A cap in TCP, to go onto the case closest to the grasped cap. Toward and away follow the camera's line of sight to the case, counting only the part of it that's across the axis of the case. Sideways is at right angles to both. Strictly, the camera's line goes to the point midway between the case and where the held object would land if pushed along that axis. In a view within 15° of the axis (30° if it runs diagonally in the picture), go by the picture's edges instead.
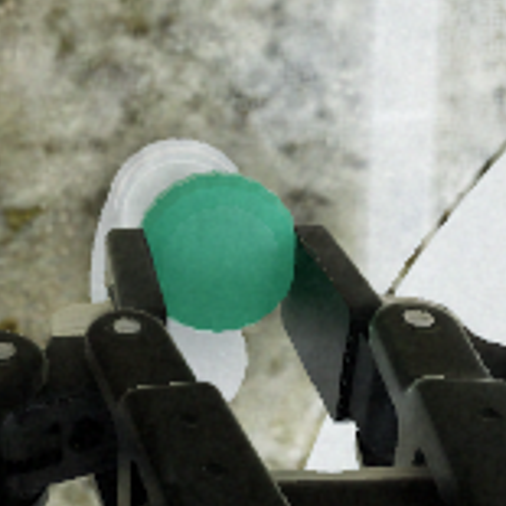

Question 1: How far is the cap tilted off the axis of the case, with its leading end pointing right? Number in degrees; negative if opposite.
-1
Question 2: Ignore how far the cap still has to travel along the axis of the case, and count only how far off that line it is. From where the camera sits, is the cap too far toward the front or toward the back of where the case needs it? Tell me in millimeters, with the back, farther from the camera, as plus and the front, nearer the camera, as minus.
+6.7 mm
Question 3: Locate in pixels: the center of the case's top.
(180, 217)
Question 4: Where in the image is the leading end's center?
(213, 248)
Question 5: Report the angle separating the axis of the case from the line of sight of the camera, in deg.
15 deg
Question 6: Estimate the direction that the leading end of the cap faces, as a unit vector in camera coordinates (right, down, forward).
[0.05, -0.27, 0.96]
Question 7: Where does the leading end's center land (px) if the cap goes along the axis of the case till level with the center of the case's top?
(209, 239)
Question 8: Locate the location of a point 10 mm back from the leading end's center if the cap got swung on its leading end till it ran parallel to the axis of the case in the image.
(219, 263)
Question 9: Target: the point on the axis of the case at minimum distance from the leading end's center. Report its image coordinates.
(183, 225)
